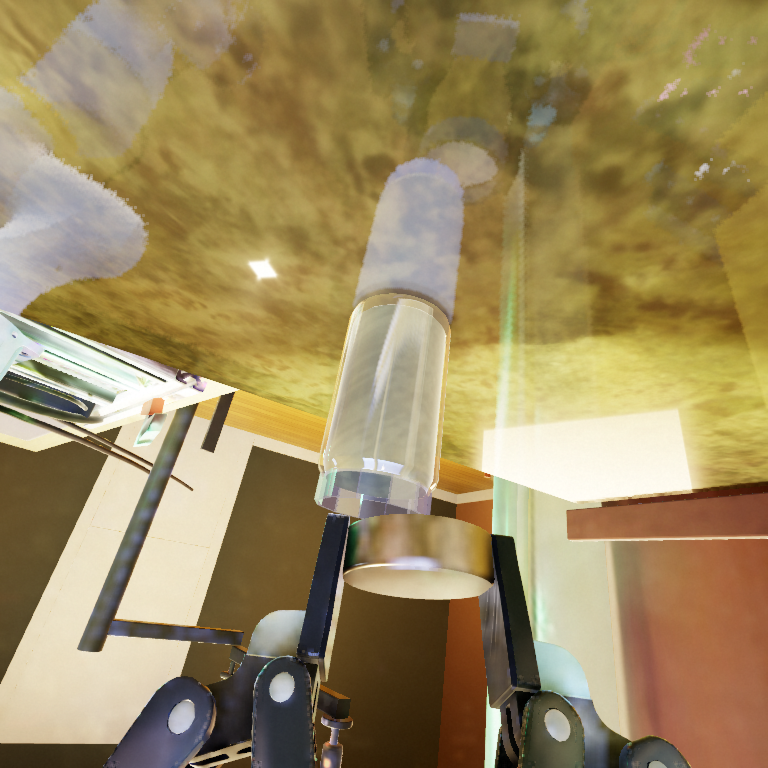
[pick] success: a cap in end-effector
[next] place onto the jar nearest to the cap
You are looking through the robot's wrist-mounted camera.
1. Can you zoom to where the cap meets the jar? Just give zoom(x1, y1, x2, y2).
zoom(220, 280, 670, 730)
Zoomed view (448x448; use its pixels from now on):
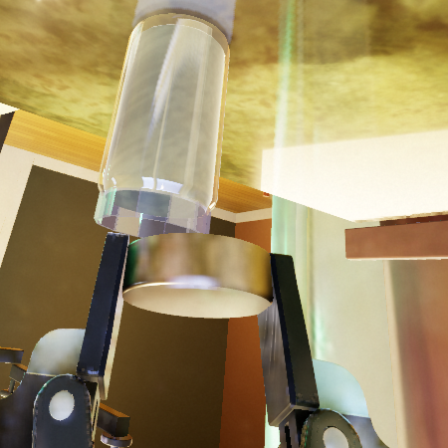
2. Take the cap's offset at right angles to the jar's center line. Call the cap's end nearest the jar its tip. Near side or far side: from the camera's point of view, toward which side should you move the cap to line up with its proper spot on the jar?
Far side
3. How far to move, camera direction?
8 mm away from the camera.
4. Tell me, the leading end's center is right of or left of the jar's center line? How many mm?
16 mm right
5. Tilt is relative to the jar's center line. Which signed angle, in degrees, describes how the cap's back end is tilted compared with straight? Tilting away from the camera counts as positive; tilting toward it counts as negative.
-11°
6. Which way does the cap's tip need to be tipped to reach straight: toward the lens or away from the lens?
Toward the lens, by 11°.
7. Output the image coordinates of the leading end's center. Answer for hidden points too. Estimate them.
[196, 258]
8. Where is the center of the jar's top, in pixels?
[150, 231]
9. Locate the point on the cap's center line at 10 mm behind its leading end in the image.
[195, 293]
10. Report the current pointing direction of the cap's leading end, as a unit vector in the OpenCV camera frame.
[0.07, -0.79, 0.61]
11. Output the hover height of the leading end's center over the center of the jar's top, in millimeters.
7
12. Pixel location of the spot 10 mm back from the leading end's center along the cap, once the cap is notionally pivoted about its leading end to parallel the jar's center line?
[192, 293]
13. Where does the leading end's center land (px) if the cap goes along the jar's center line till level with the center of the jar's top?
[199, 234]
